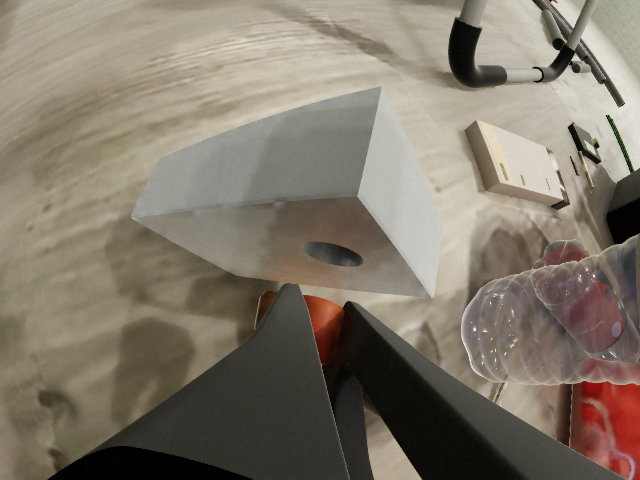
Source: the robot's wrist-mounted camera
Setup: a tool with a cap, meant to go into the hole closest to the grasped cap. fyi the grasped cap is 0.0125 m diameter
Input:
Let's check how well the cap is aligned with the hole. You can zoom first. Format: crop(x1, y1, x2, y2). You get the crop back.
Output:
crop(250, 220, 400, 370)
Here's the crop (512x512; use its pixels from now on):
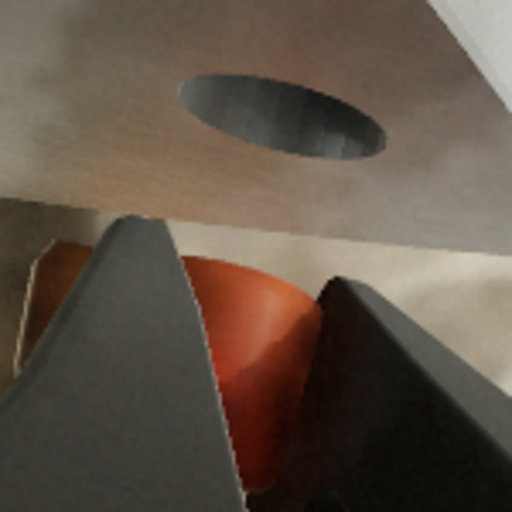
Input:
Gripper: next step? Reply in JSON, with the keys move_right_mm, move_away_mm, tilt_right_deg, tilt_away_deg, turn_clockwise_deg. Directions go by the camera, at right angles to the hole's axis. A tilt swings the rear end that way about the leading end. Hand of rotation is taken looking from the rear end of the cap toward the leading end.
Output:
{"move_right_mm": 0.2, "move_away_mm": -2.6, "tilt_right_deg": 0, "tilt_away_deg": 4, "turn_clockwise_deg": 0}
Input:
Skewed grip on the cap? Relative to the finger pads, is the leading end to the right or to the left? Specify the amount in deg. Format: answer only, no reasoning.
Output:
Right, 2°
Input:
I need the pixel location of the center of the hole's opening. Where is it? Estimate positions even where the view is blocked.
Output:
[281, 119]
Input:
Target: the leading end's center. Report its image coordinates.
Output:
[235, 282]
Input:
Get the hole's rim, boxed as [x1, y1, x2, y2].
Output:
[176, 73, 388, 159]
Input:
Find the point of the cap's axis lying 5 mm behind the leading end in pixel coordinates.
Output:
[216, 353]
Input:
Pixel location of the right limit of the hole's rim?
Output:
[386, 147]
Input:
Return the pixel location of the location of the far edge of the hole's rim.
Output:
[273, 149]
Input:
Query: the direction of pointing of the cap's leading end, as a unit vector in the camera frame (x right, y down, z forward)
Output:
[0.25, -0.87, 0.42]
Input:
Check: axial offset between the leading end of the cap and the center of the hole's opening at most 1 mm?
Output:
No
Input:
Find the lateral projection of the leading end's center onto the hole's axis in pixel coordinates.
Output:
[240, 277]
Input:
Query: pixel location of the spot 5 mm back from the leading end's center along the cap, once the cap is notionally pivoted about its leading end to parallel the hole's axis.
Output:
[216, 353]
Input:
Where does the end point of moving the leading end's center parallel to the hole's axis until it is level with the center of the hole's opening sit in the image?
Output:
[275, 130]
